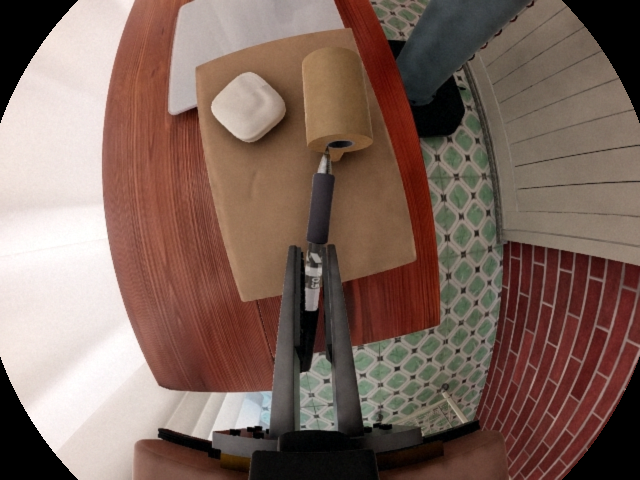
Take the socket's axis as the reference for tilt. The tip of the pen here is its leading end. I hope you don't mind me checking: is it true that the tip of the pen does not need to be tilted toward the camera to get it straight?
Yes
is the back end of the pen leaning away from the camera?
yes
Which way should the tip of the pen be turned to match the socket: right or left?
Left
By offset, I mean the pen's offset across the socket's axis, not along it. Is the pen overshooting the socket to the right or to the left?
left
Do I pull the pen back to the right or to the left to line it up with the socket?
right
